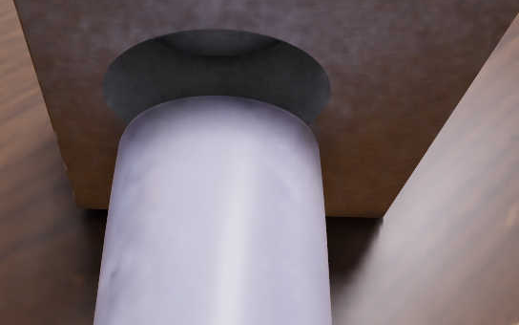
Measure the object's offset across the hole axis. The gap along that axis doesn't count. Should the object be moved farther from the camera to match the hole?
No

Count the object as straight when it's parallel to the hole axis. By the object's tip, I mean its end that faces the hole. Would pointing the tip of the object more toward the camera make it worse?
No

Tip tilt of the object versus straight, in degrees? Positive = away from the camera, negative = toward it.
+3°
